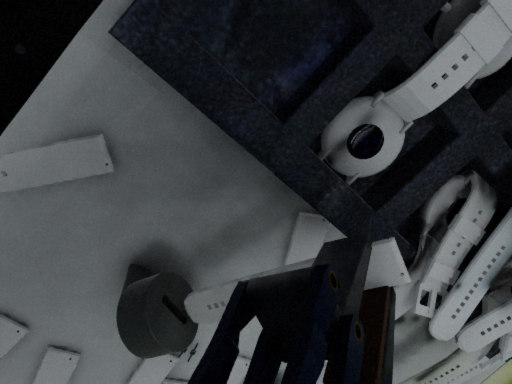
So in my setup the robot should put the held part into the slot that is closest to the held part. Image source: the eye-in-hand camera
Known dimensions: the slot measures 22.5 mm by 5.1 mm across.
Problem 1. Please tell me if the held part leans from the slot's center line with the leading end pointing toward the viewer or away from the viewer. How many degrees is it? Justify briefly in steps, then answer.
If it were straight, the held part would be seen about 51° from end-on
It's seen about 51° from end-on
Its back end leans 51 - 51 = 0°
=> 0°
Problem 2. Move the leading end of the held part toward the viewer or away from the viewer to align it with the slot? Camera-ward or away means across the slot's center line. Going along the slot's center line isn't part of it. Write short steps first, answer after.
Leading end at [187, 311], slot at [174, 310]
Gap along the axis ≈ 4.6 mm
Pushed straight in, it lands at [181, 312]
Its miss has a component of 5.6 px away from the viewer
Scale that way ≈ 1.17 px/mm
Offset = 5.6 / 1.17 = 4.8 mm
=> toward
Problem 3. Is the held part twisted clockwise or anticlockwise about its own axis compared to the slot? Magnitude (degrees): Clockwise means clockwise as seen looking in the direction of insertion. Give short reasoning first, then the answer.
Across its leading end, its midline runs from [182, 302] to [191, 320]
Matched to the slot, that would run from [181, 304] to [193, 317]
So it's rolled about 20° clockwise
=> 20° clockwise
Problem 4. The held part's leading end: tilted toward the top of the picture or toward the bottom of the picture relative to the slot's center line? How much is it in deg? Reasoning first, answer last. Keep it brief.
Leading end at [187, 311]
50 mm back along its center line: [263, 293]
If it were straight, that would be at [262, 290]
The difference has a component of 2.7 px toward the bottom of the picture
At about 2.01 px/mm, that's 2.7 / 2.01 = 1.3 mm
Its back end leans asin(1.3 / 50) = 1° that way, so its leading end points toward the top of the picture
=> 1° up
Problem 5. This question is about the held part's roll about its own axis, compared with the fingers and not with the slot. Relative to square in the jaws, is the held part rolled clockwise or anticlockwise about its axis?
clockwise
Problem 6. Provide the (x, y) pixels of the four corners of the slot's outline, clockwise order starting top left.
[164, 293], [187, 318], [184, 326], [161, 300]
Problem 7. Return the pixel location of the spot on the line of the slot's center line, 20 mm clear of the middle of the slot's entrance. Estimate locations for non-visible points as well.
[202, 302]
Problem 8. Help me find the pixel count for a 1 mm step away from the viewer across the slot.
1.2
